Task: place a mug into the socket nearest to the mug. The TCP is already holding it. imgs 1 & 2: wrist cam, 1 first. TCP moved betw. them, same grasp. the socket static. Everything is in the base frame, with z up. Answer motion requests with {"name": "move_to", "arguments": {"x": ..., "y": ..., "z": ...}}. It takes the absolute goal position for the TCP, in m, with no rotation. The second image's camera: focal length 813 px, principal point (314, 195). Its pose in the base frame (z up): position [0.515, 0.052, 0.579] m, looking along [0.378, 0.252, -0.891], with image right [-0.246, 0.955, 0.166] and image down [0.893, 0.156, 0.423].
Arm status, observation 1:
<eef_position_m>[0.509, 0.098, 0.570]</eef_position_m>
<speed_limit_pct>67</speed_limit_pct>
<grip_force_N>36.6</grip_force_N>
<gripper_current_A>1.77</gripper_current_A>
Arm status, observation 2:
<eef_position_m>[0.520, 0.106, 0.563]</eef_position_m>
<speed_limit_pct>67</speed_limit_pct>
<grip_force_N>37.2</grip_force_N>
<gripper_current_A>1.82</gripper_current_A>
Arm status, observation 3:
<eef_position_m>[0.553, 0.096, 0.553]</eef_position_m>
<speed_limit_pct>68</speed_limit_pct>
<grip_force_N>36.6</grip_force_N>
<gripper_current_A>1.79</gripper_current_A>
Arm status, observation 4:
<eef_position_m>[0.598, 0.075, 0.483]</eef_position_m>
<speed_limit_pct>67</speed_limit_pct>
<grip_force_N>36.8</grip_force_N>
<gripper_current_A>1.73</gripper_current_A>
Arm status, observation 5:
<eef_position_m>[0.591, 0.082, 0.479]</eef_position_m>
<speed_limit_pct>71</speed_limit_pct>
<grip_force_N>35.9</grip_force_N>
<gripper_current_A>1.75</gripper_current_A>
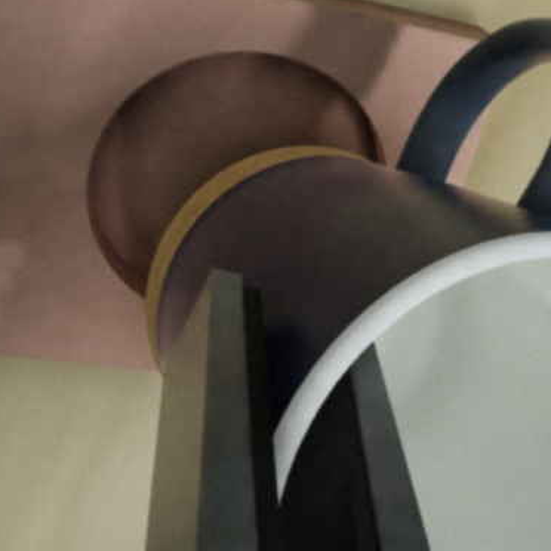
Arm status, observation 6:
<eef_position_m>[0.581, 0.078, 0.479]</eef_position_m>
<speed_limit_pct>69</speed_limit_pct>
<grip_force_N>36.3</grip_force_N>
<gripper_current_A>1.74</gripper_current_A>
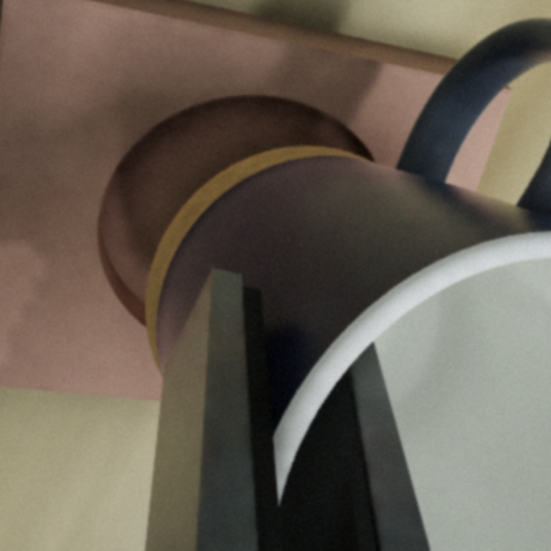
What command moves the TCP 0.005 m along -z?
{"name": "move_to", "arguments": {"x": 0.581, "y": 0.078, "z": 0.474}}
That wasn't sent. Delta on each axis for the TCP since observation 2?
[0.061, -0.028, -0.084]
